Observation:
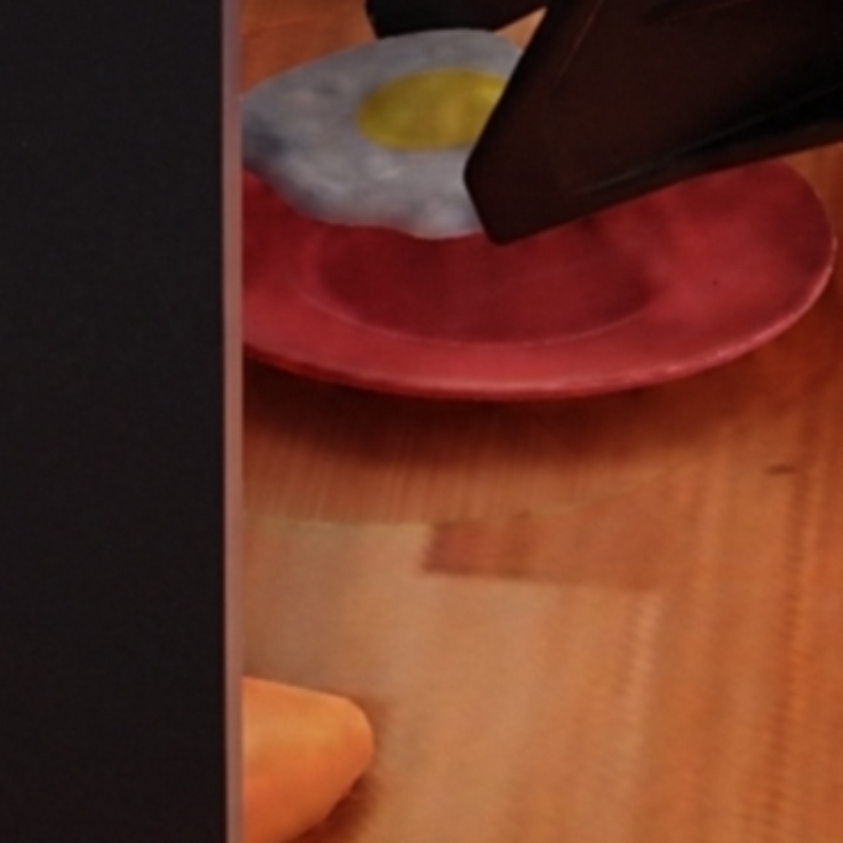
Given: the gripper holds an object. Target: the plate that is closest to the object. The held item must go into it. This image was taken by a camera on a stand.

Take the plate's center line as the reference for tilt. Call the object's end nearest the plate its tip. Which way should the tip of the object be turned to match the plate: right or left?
Left
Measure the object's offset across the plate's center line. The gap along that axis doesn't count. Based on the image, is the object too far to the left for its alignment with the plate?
Yes
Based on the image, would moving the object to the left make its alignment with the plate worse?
Yes
